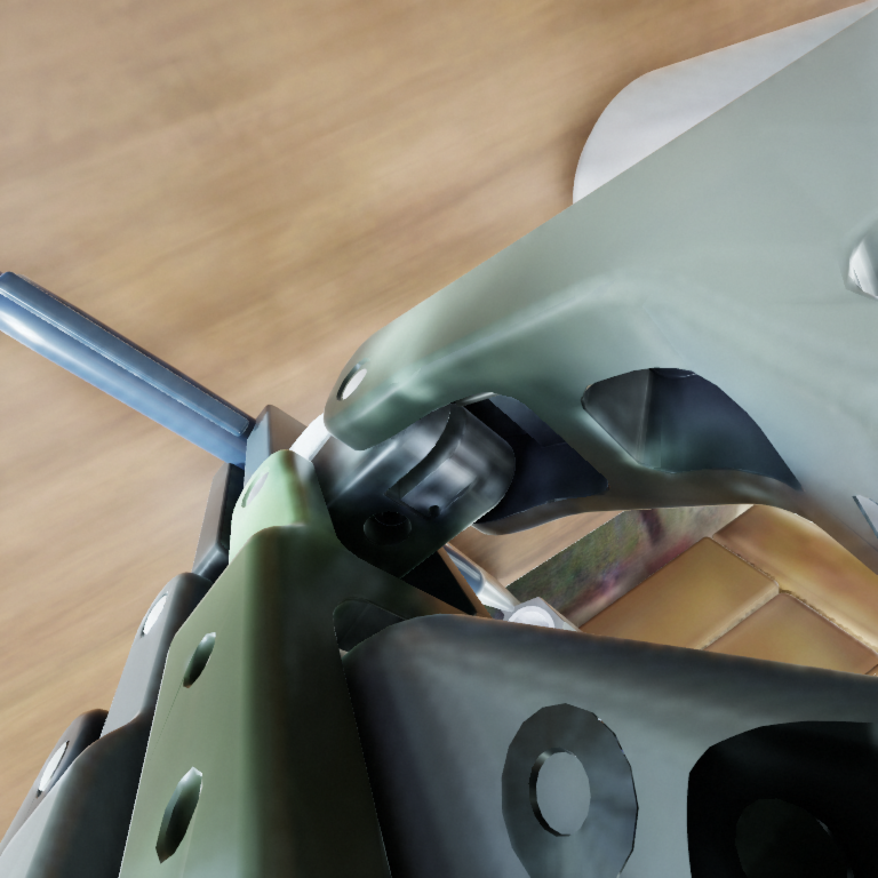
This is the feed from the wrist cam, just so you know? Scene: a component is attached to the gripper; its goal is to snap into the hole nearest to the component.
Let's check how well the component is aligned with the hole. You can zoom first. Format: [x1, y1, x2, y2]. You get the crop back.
[440, 540, 590, 690]
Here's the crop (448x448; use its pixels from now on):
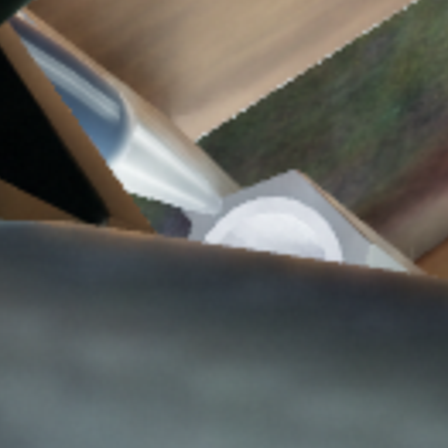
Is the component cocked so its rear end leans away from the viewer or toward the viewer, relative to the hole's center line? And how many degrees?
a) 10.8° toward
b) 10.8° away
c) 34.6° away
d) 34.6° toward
b
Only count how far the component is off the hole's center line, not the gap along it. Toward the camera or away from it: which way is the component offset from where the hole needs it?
Away
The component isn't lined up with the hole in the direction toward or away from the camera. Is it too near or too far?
Too far
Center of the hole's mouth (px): (264, 282)
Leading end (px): (219, 208)
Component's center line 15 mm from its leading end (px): (105, 139)
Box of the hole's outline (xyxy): [202, 212, 328, 356]
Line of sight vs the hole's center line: 34.0°
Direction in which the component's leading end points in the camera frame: [0.73, 0.55, 0.41]
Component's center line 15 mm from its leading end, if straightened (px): (130, 143)
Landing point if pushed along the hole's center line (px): (251, 231)
